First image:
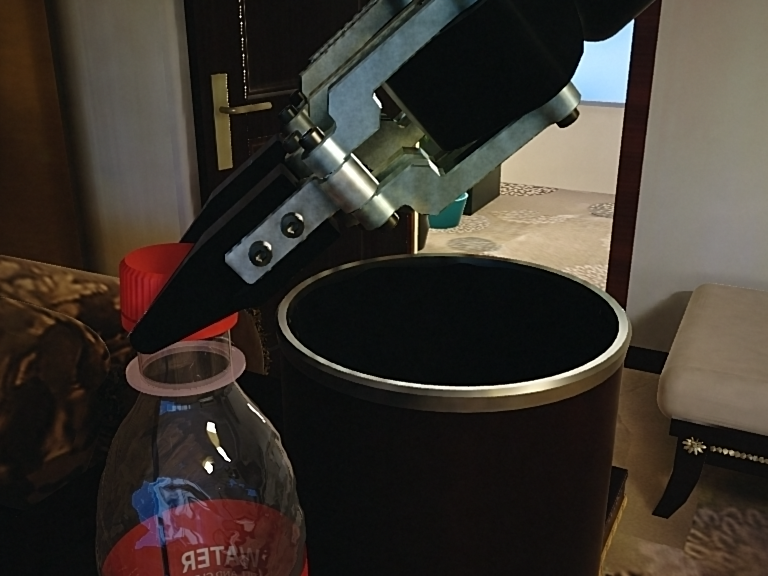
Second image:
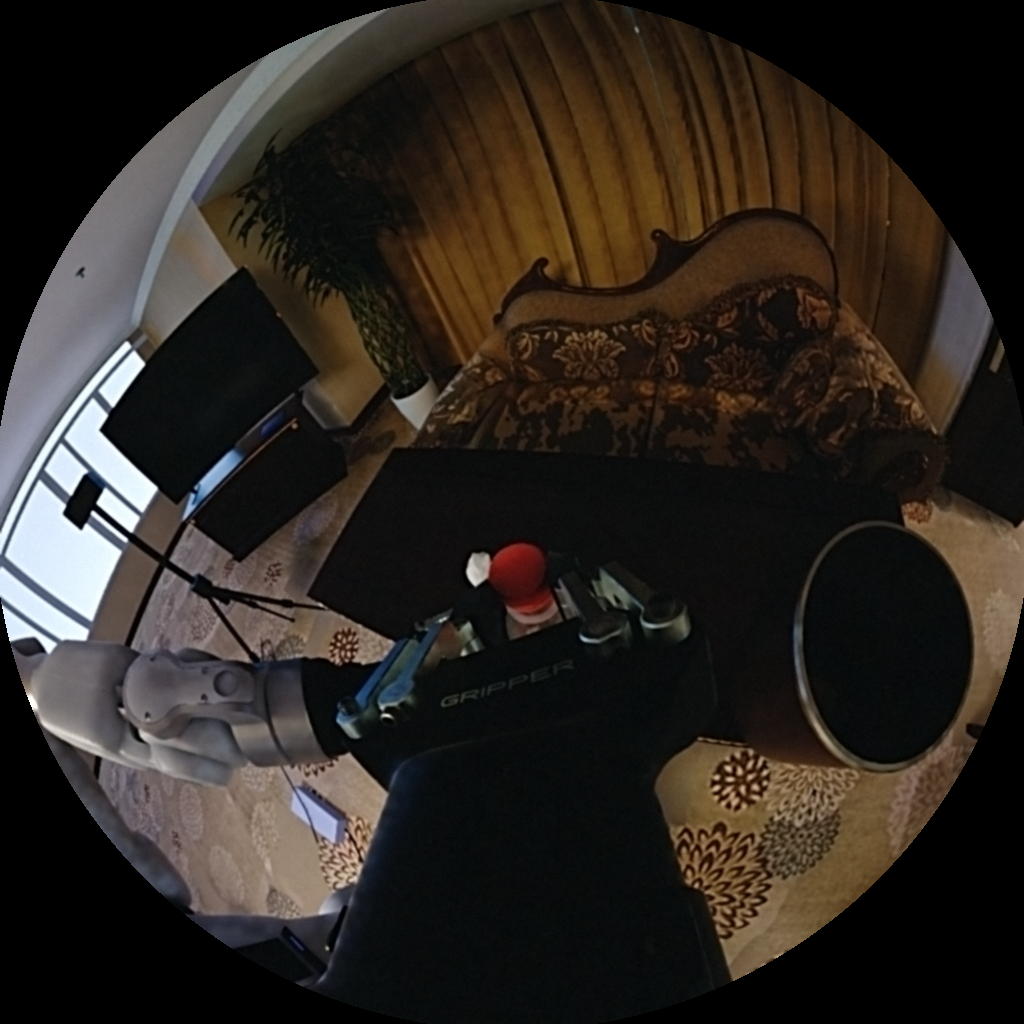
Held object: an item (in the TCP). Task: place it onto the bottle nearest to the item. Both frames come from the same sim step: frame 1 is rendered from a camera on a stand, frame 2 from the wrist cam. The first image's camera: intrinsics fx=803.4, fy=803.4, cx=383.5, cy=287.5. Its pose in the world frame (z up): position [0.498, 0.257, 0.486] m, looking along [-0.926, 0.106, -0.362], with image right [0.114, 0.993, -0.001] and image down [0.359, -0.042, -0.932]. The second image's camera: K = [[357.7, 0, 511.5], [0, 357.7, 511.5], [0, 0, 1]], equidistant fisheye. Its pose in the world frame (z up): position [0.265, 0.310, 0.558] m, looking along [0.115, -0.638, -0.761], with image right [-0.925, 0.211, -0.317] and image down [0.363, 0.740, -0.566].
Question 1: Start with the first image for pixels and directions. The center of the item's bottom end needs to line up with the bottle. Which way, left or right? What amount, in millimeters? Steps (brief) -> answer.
Lower end at x=180, y=318, bottle at x=186, y=363
Gap along the axis ≈ 13.3 mm
Pushed straight on, it lands at x=185, y=362
Its miss has a component of 1.1 px left
Scale that way ≈ 3.71 px/mm
Offset = 1.1 / 3.71 = 0.3 mm
Answer: 0.3 mm right
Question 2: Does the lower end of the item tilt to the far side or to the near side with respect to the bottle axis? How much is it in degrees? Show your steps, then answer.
Lower end at x=180, y=318
10 mm back along its center line: x=179, y=284
If it were straight, that would be at x=177, y=284
The difference has a component of 0.1 px to the far side
At about 1.29 px/mm, that's 0.1 / 1.29 = 0.1 mm
Its tail end leans asin(0.1 / 10) = 1° that way, so its lower end points to the near side
Answer: 1° to the near side
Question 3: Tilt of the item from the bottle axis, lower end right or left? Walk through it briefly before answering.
Lower end at x=180, y=318
10 mm back along its center line: x=179, y=284
If it were straight, that would be at x=177, y=284
The difference has a component of 2.2 px right
At about 3.85 px/mm, that's 2.2 / 3.85 = 0.6 mm
Its tail end leans asin(0.6 / 10) = 3° that way, so its lower end points left
Answer: Left
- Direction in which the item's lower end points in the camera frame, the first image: [-0.05, 0.94, 0.34]
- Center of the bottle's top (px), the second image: x=532, y=594
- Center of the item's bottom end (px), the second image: x=526, y=583
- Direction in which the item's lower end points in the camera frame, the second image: [0.29, 0.53, 0.80]
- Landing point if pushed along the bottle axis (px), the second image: x=533, y=593
